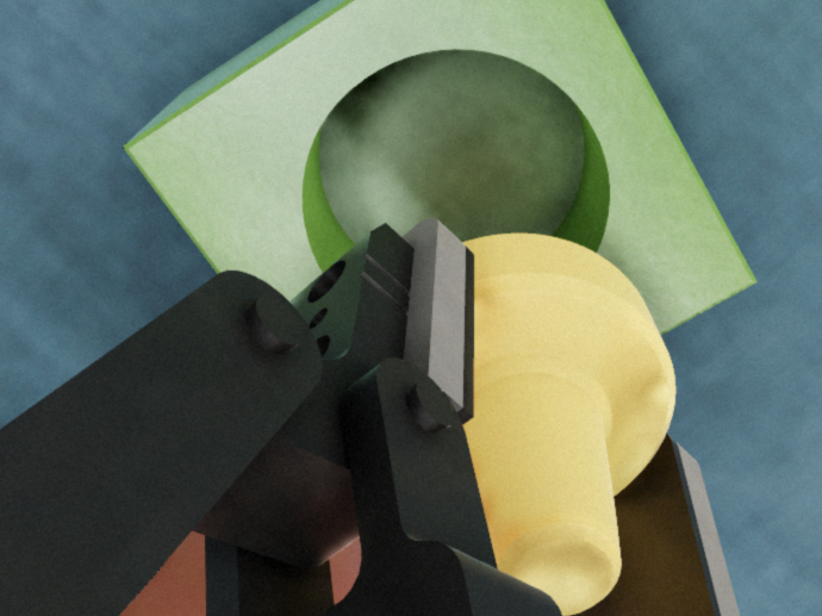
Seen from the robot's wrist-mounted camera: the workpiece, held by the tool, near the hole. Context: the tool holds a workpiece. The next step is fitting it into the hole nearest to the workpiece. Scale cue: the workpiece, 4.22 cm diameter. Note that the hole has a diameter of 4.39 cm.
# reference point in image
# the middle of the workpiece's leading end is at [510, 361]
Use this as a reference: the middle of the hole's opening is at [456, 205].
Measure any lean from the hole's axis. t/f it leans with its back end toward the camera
false
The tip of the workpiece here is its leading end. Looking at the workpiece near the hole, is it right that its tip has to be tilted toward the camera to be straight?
No
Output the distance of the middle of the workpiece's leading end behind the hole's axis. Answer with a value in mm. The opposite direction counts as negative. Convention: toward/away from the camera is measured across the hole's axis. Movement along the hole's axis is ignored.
+22.0
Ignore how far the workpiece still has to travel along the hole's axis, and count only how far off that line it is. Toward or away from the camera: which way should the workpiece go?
Toward the camera
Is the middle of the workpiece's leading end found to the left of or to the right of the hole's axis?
right
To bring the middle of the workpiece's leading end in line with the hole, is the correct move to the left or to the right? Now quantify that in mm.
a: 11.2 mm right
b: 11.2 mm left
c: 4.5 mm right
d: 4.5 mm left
d
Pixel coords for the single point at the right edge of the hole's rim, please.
[609, 182]
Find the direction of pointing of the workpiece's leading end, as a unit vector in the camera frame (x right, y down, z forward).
[-0.04, -0.52, 0.85]
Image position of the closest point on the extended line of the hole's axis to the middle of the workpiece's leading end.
[457, 220]
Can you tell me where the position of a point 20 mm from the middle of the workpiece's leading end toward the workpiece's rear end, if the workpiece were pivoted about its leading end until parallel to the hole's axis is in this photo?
[521, 425]
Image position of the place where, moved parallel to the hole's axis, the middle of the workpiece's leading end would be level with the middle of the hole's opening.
[506, 341]
